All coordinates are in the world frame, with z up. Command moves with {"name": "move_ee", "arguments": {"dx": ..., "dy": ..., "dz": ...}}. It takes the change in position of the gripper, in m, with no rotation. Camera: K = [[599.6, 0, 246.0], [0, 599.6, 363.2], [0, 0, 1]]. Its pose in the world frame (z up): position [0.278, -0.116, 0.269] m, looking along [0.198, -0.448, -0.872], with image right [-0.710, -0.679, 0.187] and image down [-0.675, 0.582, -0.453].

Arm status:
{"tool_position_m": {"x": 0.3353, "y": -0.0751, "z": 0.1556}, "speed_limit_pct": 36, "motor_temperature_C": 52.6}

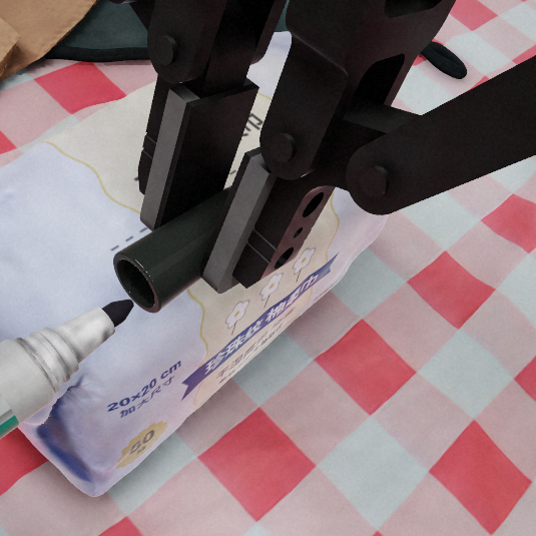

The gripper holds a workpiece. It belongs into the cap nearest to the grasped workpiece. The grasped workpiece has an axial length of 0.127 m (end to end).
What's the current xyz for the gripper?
{"x": 0.3353, "y": -0.0751, "z": 0.1556}
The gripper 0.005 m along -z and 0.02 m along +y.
{"name": "move_ee", "arguments": {"dx": 0.0000, "dy": 0.0200, "dz": -0.0050}}
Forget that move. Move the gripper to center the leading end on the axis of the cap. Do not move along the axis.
{"name": "move_ee", "arguments": {"dx": 0.0031, "dy": 0.0000, "dz": 0.0000}}
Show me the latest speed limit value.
36%
